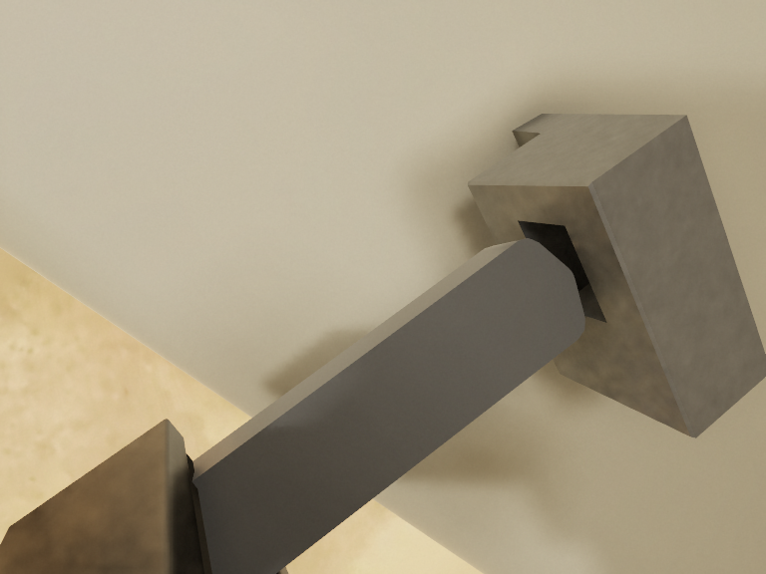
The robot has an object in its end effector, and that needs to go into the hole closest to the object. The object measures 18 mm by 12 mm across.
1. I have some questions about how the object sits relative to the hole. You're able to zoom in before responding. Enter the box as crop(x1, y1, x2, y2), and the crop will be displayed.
crop(250, 60, 700, 510)
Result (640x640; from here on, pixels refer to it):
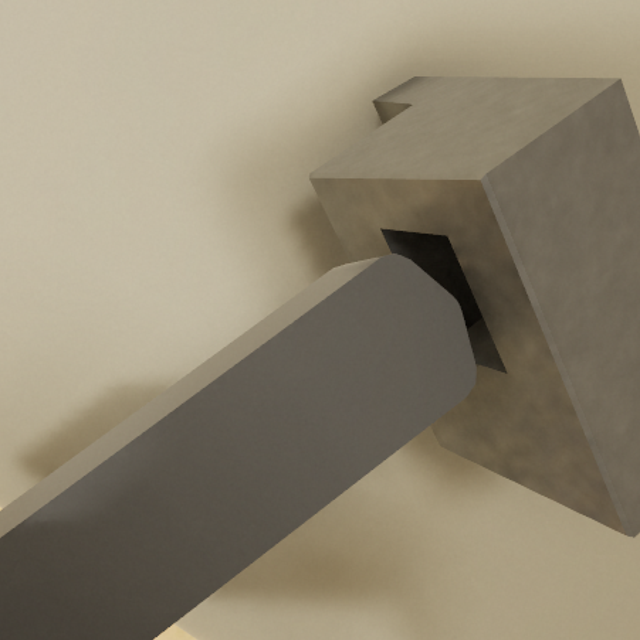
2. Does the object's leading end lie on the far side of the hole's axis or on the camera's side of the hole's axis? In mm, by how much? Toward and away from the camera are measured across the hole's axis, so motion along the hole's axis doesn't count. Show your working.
Leading end at (429, 304), hole at (442, 299)
Gap along the axis ≈ 2.6 mm
Pushed straight in, it lands at (445, 292)
Its miss has a component of 7.2 px towards the camera
Scale that way ≈ 4.03 px/mm
Offset = 7.2 / 4.03 = 1.8 mm
Final answer: 1.8 mm to the camera's side
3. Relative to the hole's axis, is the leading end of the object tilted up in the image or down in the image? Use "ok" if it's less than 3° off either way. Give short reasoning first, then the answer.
Leading end at (429, 304)
50 mm back along its center line: (67, 576)
If it were straight, that would be at (65, 573)
The difference has a component of 3.3 px down in the image
At about 9.91 px/mm, that's 3.3 / 9.91 = 0.3 mm
Its back end leans asin(0.3 / 50) = 0° that way
Final answer: ok
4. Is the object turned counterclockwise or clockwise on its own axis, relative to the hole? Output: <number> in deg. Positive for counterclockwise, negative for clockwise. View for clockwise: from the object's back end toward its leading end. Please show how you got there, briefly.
Across its leading end, its midline runs from (406, 268) to (451, 340)
Matched to the hole, that would run from (412, 268) to (445, 339)
So it's rolled about 13° counterclockwise
Final answer: 13
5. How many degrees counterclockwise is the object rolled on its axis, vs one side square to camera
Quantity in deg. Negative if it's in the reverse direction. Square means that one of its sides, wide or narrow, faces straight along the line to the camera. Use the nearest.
-16
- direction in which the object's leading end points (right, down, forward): [0.80, -0.56, 0.22]
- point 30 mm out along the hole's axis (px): (240, 448)
